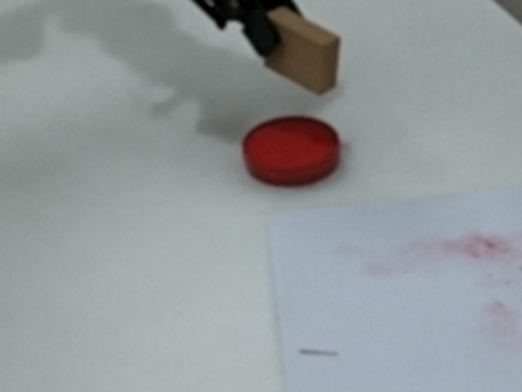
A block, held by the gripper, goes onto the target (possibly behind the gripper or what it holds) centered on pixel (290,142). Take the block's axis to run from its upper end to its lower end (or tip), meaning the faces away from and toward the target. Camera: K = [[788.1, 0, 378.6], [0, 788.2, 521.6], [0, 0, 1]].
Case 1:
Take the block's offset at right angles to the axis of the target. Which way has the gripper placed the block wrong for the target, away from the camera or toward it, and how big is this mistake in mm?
Away from the camera, 7.5 mm.
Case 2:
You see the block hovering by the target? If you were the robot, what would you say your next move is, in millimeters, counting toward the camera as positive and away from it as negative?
+7.5 mm
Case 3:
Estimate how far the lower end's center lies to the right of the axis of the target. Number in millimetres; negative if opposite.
10.3
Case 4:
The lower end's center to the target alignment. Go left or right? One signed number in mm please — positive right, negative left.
-10.3
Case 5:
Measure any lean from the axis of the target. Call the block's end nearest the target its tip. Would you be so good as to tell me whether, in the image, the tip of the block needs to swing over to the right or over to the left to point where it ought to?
It needs to swing 9° over to the right.
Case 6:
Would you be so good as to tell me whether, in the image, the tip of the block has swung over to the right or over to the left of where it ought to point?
It has swung 9° over to the left.
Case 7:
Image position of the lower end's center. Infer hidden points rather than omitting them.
(299, 76)
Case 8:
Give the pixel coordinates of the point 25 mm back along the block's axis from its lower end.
(302, 33)
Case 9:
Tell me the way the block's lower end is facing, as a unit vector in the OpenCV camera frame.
[-0.14, 0.56, 0.82]
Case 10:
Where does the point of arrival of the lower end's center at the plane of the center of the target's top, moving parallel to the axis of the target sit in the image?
(305, 134)
